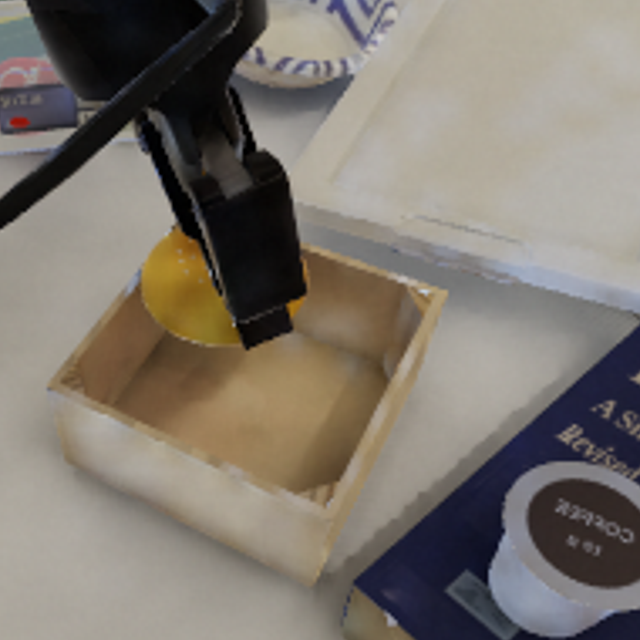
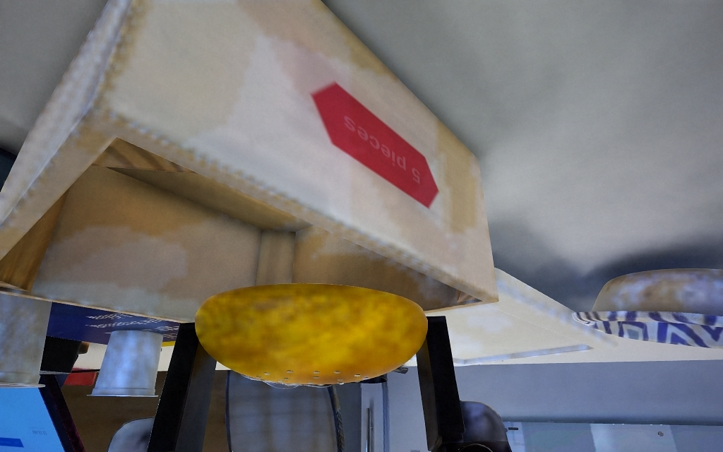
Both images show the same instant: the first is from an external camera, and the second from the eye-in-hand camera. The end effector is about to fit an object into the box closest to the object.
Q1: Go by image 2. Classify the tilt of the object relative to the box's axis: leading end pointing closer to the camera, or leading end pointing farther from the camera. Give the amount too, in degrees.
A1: Farther, 1 degree
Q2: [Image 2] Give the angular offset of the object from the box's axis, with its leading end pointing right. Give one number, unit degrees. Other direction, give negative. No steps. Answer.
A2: -1
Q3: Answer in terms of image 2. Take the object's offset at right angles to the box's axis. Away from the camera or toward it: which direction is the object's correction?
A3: Away from the camera.
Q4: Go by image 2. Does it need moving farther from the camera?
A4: Yes.
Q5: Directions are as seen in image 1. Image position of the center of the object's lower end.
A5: (223, 286)
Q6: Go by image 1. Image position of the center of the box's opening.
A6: (250, 338)
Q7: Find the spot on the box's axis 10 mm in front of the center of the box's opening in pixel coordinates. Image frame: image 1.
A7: (251, 323)
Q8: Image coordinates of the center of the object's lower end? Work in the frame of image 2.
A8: (315, 313)
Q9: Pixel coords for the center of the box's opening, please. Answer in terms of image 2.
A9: (239, 293)
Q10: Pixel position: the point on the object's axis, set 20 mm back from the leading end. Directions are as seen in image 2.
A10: (312, 376)
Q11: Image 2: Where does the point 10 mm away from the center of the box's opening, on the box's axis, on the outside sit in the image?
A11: (235, 322)
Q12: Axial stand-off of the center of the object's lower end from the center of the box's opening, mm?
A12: 7 mm
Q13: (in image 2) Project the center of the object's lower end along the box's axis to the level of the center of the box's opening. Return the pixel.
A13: (316, 292)
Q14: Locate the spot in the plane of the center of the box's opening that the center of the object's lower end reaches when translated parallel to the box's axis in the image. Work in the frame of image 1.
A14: (222, 297)
